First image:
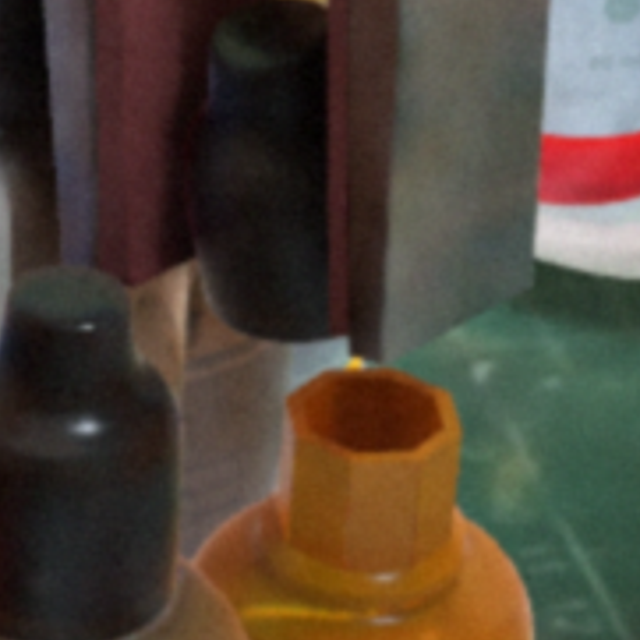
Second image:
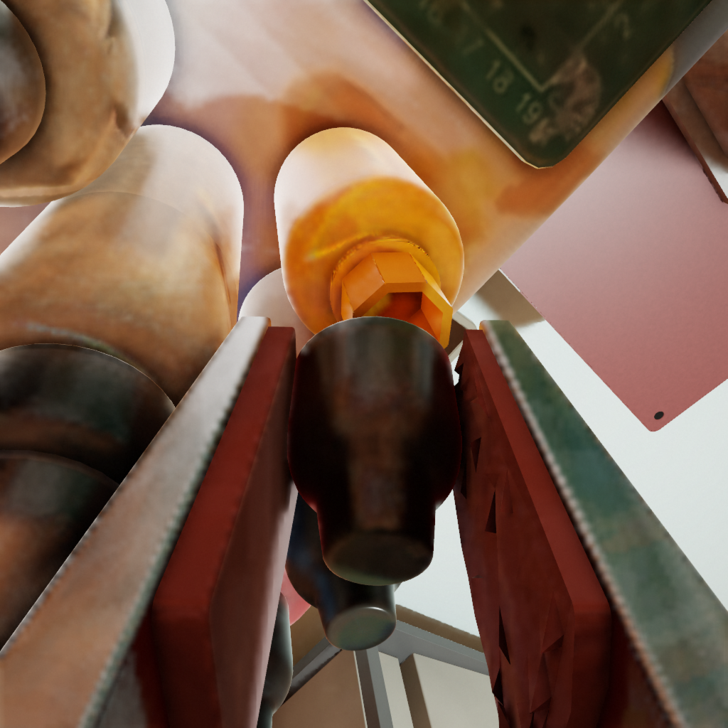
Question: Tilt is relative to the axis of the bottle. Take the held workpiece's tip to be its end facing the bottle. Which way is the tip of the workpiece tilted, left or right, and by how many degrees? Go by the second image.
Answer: Right, 12 degrees

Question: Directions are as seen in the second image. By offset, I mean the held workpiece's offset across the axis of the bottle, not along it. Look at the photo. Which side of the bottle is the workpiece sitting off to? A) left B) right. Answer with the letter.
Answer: A

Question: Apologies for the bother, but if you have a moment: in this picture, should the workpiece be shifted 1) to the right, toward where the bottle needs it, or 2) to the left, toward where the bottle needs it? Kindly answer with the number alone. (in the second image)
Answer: 1

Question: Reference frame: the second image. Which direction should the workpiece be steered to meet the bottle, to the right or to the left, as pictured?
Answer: It should be steered to the right.

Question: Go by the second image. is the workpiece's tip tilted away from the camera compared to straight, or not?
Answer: no
